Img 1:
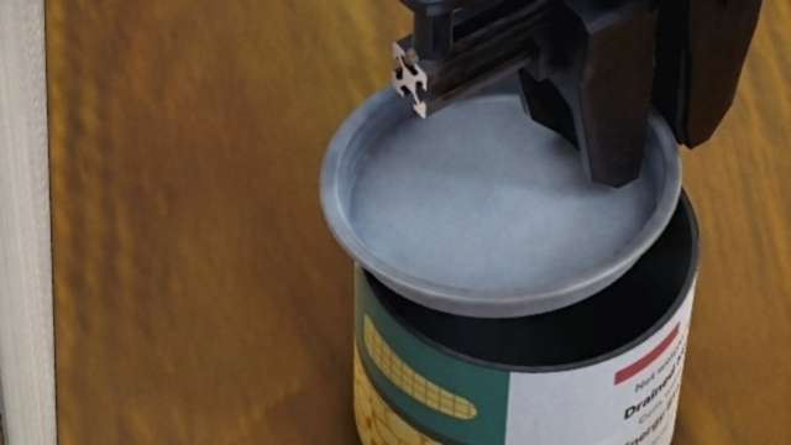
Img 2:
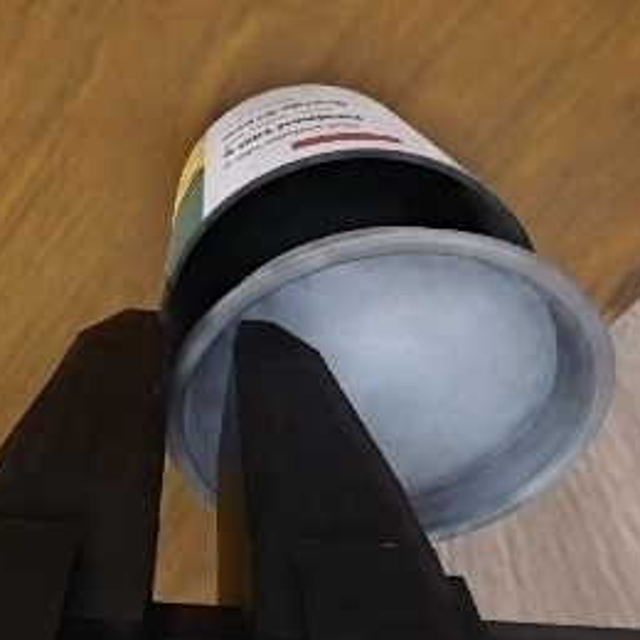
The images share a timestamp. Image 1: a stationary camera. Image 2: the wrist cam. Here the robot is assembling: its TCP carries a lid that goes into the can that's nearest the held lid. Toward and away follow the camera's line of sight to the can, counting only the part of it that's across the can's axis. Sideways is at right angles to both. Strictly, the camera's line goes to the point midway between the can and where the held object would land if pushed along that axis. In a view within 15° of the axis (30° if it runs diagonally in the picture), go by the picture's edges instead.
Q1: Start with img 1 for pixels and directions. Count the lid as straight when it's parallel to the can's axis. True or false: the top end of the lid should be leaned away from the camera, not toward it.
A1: False
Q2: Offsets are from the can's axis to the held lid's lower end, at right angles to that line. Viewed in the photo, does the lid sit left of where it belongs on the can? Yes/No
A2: Yes
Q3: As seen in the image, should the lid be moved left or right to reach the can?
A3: Right
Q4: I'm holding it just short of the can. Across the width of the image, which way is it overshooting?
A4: To the left.
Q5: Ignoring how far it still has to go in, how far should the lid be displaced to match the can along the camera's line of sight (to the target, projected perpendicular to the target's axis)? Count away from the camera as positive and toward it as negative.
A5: -1.6 mm
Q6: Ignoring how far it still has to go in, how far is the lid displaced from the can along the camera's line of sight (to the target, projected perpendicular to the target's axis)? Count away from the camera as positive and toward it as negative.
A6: +1.6 mm
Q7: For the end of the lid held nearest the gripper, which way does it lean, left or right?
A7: left
